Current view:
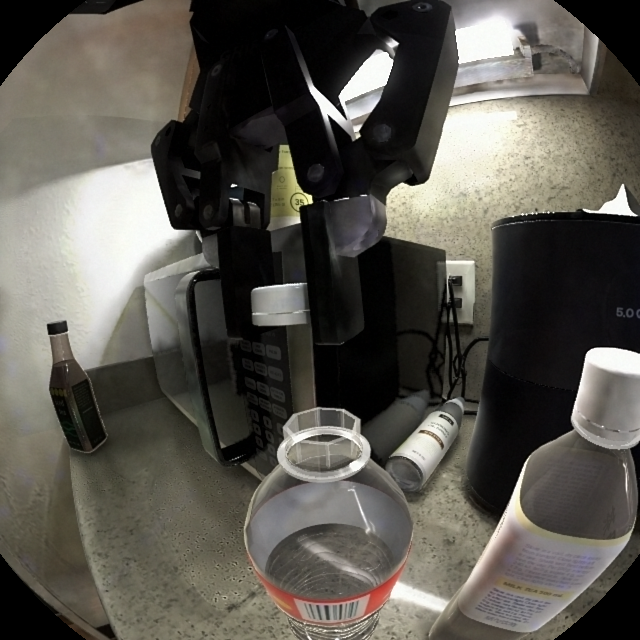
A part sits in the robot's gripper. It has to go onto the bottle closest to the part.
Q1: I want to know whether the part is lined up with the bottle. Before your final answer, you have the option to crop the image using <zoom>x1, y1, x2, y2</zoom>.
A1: <zoom>150, 220, 400, 470</zoom>
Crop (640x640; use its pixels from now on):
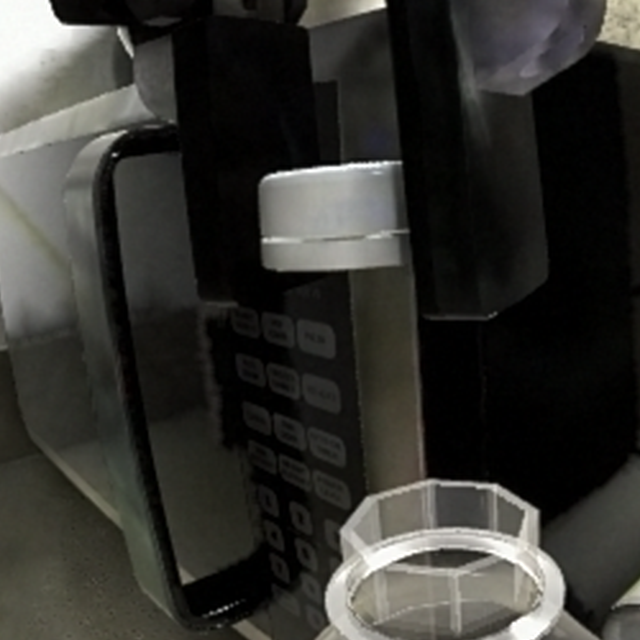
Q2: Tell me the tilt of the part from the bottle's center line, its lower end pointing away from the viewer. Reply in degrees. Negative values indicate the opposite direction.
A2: -4
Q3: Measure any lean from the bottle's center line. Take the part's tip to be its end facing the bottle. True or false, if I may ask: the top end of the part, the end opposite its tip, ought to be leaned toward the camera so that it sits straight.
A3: True
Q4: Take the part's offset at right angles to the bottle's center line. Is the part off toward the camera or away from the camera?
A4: away from the camera
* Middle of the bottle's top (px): (439, 521)
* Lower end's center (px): (374, 257)
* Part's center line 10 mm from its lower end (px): (368, 179)
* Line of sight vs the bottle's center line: 59 deg
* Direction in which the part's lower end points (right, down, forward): [0.08, 0.99, 0.09]
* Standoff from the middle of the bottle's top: 28.5 mm
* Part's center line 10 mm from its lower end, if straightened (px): (369, 178)
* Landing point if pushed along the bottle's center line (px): (390, 462)
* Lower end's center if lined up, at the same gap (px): (425, 279)
